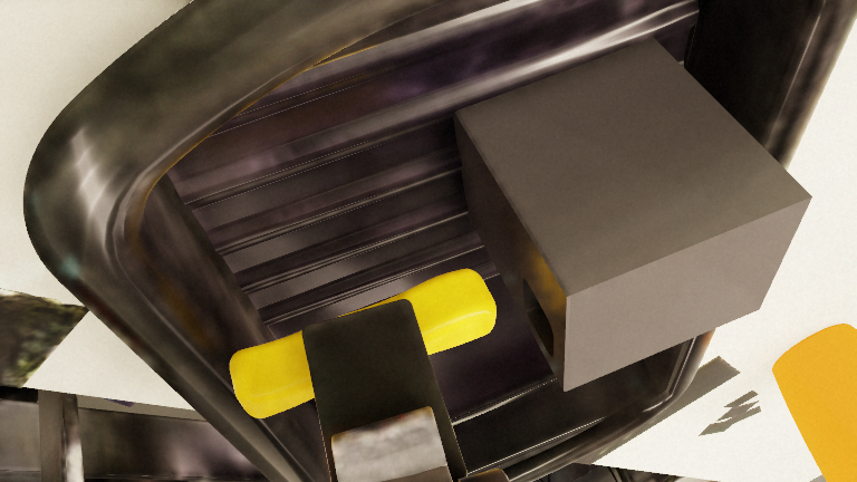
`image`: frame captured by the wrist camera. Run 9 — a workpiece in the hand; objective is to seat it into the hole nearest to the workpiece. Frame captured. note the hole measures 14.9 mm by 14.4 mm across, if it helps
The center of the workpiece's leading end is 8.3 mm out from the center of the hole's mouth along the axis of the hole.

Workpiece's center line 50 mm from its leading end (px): (253, 385)
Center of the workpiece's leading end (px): (489, 296)
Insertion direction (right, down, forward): [0.93, -0.36, 0.10]
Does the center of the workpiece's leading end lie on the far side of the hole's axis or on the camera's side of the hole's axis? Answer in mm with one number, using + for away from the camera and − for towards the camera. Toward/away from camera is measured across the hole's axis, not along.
-3.2
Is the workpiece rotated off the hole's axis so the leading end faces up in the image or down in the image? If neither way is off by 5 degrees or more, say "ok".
ok
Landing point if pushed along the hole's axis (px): (526, 282)
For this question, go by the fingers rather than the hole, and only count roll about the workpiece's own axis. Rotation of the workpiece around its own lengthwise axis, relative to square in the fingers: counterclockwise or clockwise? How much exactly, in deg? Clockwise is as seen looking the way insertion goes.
Clockwise, 6 degrees
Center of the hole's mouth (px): (538, 318)
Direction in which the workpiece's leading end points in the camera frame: [0.93, -0.33, 0.16]
